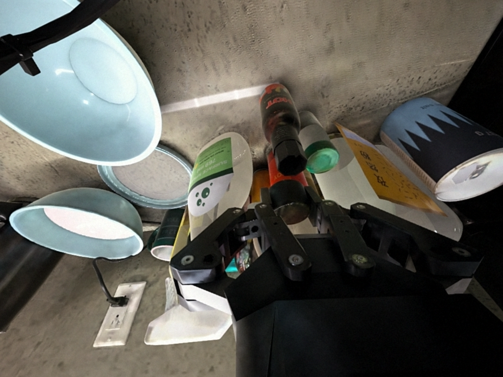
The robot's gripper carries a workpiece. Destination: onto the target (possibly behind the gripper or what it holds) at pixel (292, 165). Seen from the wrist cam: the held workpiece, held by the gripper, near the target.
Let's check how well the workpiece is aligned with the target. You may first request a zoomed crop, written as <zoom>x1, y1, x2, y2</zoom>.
<zoom>230, 130, 330, 230</zoom>
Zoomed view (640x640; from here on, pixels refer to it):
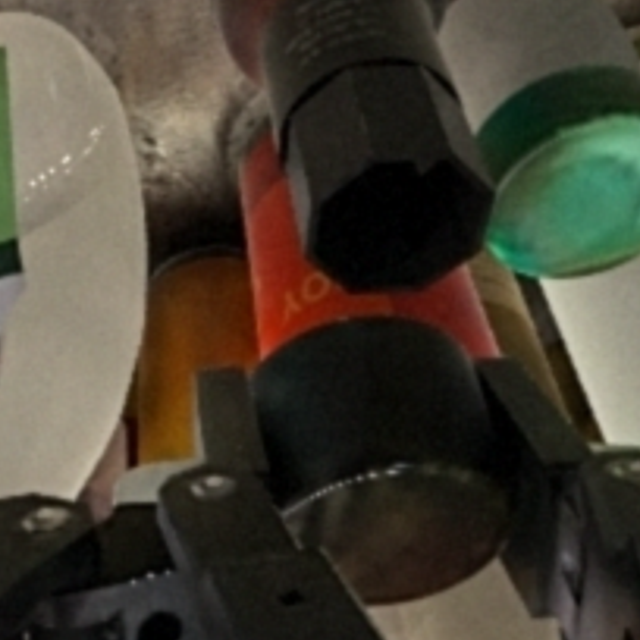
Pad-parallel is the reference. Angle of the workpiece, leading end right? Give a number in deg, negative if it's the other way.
-1
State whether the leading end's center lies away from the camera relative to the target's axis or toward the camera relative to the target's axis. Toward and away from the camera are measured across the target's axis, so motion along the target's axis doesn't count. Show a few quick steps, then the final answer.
Leading end at (355, 397), target at (397, 227)
Gap along the axis ≈ 20.1 mm
Pushed straight on, it lands at (333, 301)
Its miss has a component of 55.8 px away from the camera
Scale that way ≈ 4.75 px/mm
Offset = 55.8 / 4.75 = 11.7 mm
=> Away
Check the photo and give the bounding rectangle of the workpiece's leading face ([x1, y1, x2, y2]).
[239, 313, 473, 469]
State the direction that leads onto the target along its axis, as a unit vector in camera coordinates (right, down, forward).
[-0.04, -0.73, 0.68]
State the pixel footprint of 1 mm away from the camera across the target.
5.0
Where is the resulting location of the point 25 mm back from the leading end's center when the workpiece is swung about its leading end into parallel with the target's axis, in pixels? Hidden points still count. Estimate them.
(387, 540)
